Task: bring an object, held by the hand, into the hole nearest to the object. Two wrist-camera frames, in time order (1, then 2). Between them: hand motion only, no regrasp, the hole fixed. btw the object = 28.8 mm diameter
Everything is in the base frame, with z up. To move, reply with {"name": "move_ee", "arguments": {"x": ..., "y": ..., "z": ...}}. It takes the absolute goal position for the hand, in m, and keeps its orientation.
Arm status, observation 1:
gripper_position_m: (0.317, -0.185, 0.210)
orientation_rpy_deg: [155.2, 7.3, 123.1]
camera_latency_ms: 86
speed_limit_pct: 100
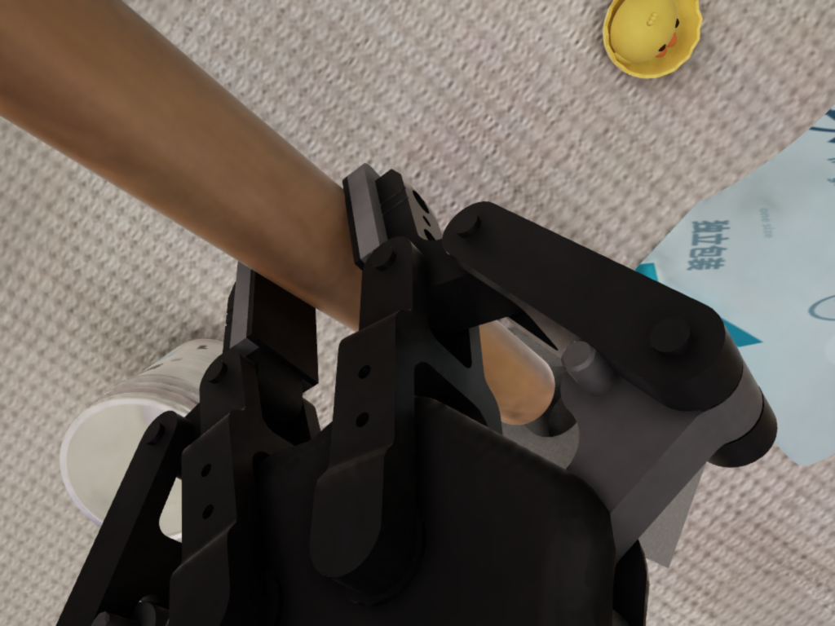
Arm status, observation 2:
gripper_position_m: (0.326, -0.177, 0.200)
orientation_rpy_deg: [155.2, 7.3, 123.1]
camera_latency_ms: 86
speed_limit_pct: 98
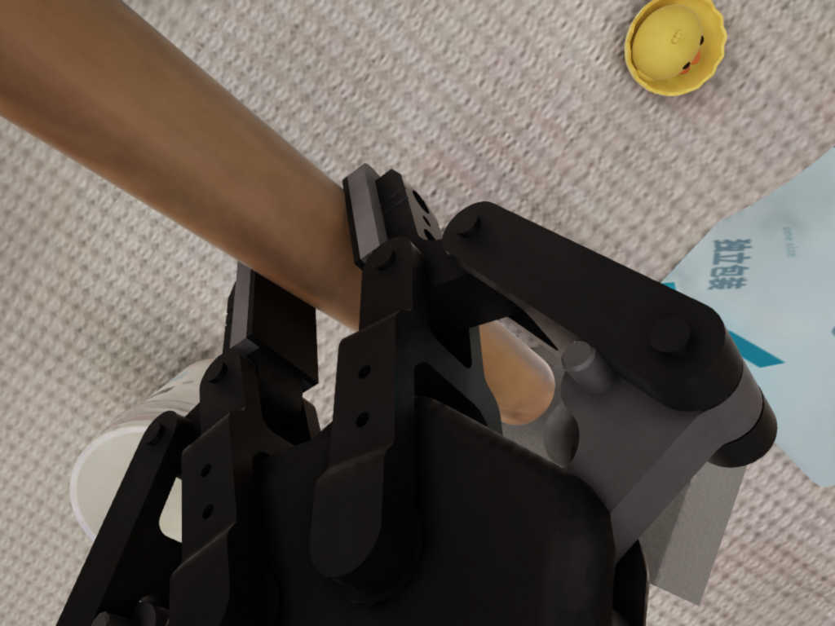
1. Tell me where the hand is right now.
(0.326, -0.177, 0.200)

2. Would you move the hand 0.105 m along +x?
{"name": "move_ee", "arguments": {"x": 0.431, "y": -0.177, "z": 0.200}}

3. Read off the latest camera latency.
86 ms

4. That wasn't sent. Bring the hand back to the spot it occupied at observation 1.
{"name": "move_ee", "arguments": {"x": 0.317, "y": -0.185, "z": 0.210}}
